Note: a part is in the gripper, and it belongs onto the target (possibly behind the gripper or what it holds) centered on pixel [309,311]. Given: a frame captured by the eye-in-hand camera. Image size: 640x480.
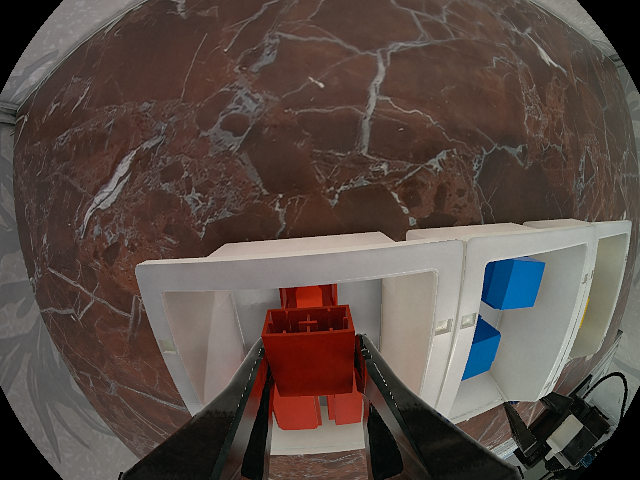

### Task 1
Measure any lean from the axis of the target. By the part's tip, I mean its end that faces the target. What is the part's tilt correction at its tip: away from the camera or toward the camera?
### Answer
The tip needs 10.0° away from the camera.

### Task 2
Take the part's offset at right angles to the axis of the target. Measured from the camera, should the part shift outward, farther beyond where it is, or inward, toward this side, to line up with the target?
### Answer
Outward

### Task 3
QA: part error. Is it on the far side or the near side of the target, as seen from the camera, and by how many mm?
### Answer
Near side, 2.7 mm

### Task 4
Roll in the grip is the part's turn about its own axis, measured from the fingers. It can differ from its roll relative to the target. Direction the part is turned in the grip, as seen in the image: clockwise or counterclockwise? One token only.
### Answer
counterclockwise

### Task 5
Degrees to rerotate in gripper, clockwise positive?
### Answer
+1.7°

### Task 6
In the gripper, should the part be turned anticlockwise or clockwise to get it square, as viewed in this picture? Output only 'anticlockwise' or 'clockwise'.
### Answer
clockwise
